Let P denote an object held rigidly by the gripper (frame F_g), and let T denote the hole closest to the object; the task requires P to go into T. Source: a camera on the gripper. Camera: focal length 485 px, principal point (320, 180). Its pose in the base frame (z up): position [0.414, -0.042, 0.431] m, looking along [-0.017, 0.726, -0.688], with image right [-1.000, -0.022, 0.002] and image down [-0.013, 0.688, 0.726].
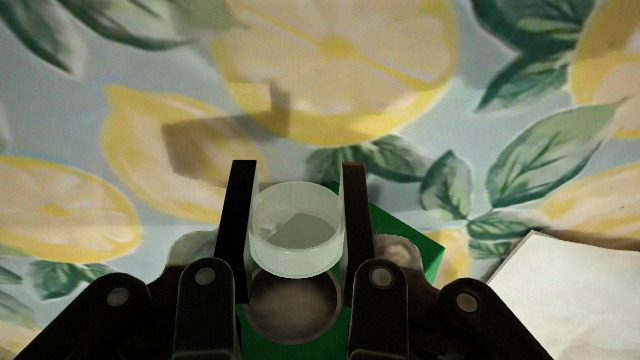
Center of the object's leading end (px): (297, 242)
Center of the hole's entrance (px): (292, 296)
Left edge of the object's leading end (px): (248, 243)
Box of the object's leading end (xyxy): [248, 209, 345, 280]
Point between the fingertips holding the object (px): (298, 184)
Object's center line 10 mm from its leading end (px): (296, 217)
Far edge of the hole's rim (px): (291, 258)
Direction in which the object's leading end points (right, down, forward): [-0.02, 0.77, 0.64]
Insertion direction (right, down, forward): [-0.02, 0.69, 0.73]
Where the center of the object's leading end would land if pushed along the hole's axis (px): (298, 301)
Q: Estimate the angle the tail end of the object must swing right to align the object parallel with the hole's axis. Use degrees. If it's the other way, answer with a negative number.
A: -1
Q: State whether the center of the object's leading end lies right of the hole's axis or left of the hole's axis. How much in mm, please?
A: Right, 2 mm
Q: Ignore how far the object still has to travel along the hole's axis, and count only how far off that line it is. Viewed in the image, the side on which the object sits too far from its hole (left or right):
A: Right
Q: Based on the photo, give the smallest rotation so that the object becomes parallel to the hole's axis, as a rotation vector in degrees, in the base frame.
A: [-7, 0, 0]
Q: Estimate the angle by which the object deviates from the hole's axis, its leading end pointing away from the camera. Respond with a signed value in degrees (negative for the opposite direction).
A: -7
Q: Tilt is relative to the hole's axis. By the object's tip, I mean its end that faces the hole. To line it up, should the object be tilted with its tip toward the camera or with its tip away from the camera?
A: Tilt it 7° with its tip away from the camera.
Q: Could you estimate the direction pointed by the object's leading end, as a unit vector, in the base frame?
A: [0.00, 0.99, 0.12]
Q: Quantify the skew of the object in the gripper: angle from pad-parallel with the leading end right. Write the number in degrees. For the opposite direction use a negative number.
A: 1
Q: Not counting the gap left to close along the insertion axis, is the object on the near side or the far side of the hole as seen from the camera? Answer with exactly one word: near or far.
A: near
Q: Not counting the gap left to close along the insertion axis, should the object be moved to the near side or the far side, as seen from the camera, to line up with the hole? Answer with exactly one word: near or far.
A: far
